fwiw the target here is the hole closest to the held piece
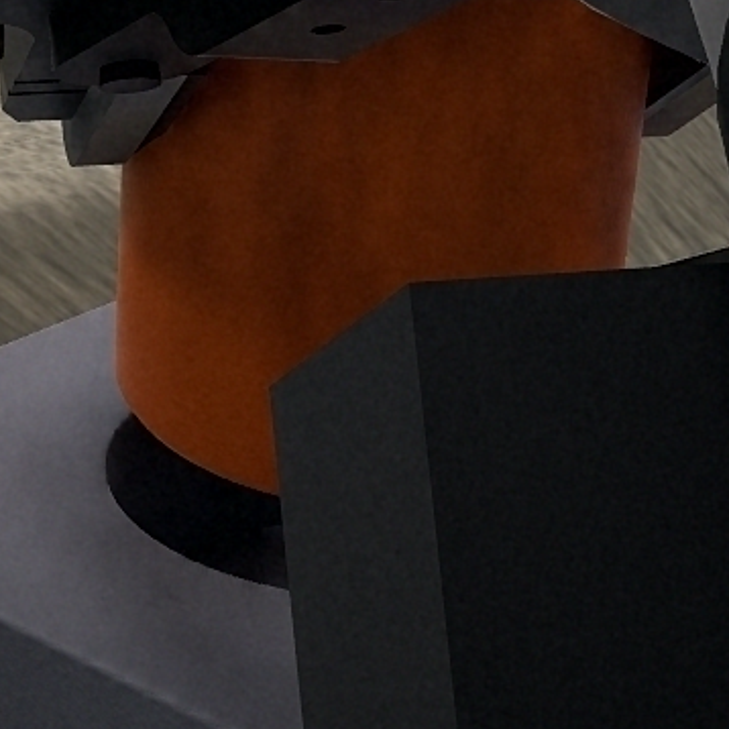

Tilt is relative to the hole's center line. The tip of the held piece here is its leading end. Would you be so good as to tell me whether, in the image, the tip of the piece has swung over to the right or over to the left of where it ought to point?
It has swung 2° over to the left.
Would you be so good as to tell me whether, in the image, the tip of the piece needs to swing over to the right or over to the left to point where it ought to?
It needs to swing 2° over to the right.
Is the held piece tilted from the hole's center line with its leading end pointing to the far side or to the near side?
far side
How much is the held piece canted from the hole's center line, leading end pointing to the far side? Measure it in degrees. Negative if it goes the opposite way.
6
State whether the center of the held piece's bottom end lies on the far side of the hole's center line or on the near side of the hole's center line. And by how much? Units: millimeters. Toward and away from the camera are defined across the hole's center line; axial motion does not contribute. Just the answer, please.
far side, 8.1 mm
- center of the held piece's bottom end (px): [361, 375]
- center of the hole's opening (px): [379, 465]
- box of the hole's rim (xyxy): [105, 351, 649, 598]
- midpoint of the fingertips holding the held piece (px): [368, 36]
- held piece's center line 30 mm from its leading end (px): [384, 100]
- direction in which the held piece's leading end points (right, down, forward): [-0.08, 0.87, 0.49]
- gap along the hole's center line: 5.7 mm
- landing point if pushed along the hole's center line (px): [359, 427]
